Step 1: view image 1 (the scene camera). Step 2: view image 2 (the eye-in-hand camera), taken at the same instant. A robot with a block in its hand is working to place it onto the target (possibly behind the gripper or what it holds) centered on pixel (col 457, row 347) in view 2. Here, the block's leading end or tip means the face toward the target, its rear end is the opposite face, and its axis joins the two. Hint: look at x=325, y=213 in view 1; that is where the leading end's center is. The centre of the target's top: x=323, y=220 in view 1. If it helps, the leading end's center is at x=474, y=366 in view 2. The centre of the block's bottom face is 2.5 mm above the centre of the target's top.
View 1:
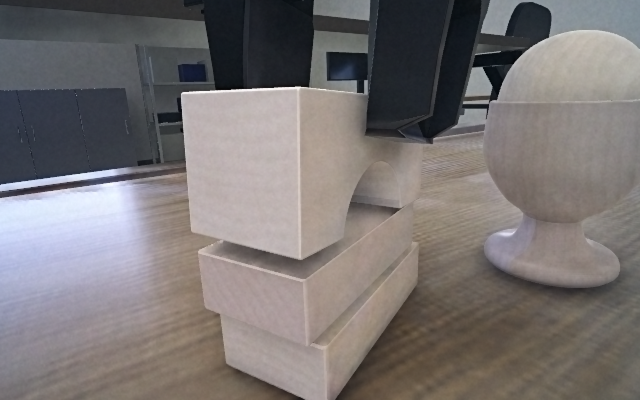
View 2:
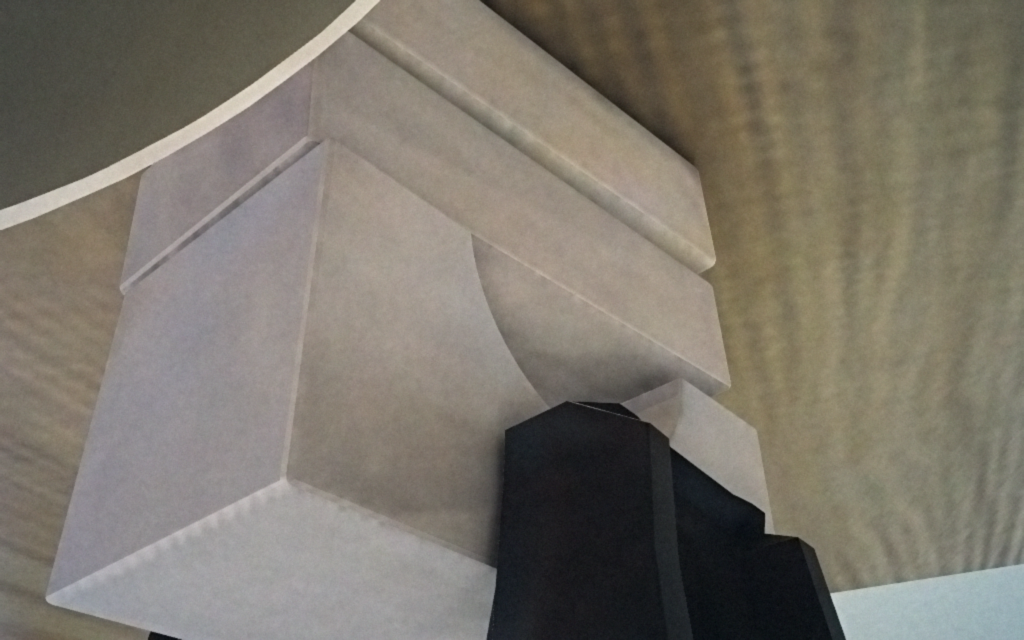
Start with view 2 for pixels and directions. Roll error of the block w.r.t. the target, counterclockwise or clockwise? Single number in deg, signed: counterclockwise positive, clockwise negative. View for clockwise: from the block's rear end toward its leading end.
-1
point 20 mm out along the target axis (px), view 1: x=320, y=144
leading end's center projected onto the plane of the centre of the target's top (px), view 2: x=473, y=345
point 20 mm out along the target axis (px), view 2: x=462, y=532
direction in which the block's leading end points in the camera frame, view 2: [-0.01, -0.81, 0.58]
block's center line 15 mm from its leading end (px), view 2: x=472, y=502
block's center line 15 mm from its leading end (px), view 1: x=325, y=154

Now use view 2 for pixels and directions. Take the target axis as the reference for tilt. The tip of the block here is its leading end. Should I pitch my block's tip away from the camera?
No.

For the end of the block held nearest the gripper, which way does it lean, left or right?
left
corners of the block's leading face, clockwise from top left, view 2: x=123, y=290, x=330, y=131, x=758, y=428, x=558, y=504
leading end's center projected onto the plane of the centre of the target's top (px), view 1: x=325, y=222

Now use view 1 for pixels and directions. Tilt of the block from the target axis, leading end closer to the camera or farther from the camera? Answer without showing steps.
closer

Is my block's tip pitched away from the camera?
No.

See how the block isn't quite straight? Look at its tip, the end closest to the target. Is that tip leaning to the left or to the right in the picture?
Left

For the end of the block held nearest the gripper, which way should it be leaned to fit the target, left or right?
left
